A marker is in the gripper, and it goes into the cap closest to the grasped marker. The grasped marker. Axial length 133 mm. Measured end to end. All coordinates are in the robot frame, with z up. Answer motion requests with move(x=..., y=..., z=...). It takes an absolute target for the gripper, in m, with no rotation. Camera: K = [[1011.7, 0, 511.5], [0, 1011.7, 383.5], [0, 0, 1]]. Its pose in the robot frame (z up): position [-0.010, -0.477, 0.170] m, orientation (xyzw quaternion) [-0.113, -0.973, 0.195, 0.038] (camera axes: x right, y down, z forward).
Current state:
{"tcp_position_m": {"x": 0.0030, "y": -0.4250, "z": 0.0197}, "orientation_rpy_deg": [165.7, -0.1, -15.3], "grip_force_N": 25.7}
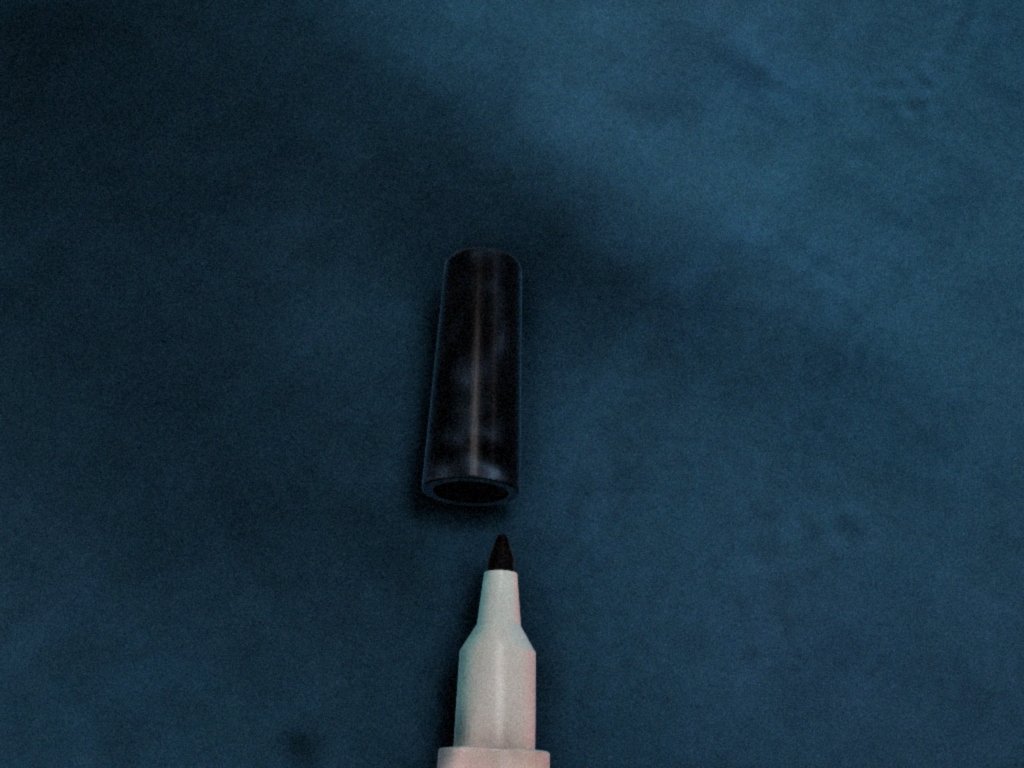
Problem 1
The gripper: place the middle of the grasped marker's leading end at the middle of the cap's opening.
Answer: move(x=0.0060, y=-0.4343, z=0.0158)
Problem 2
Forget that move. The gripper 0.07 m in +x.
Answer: move(x=0.0730, y=-0.4250, z=0.0197)
